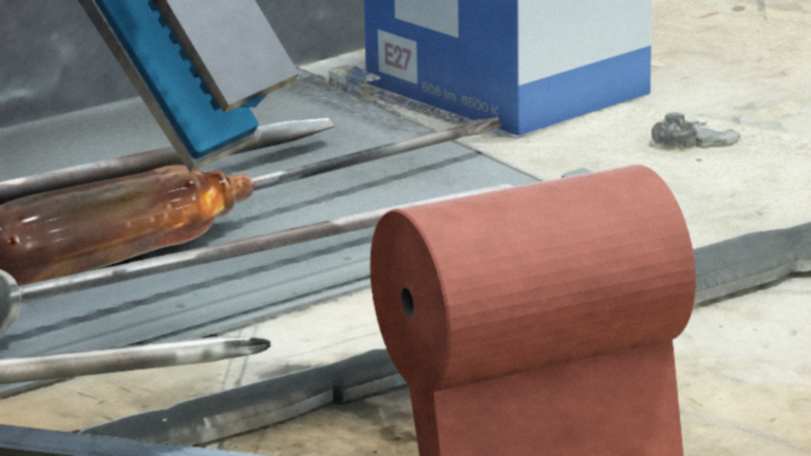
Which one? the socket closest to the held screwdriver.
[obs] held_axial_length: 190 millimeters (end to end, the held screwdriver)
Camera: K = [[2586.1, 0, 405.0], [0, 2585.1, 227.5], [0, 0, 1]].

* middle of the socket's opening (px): (407, 301)
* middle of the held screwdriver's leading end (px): (270, 343)
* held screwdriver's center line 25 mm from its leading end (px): (157, 354)
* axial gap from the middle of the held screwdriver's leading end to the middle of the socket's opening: 33 mm
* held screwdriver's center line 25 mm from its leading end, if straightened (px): (158, 366)
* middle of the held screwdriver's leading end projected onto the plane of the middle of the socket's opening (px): (412, 314)
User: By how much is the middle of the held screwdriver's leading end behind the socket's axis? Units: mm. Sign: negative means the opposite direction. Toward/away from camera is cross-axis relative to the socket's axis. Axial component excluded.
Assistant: -1
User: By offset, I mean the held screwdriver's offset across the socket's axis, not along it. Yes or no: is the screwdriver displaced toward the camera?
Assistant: Yes
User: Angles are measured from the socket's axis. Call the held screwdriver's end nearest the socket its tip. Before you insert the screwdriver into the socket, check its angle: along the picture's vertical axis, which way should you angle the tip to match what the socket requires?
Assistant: Up
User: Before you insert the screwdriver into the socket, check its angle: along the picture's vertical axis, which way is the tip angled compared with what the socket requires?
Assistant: Down
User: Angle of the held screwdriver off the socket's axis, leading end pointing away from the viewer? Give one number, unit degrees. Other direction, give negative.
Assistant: 1
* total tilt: 6 degrees
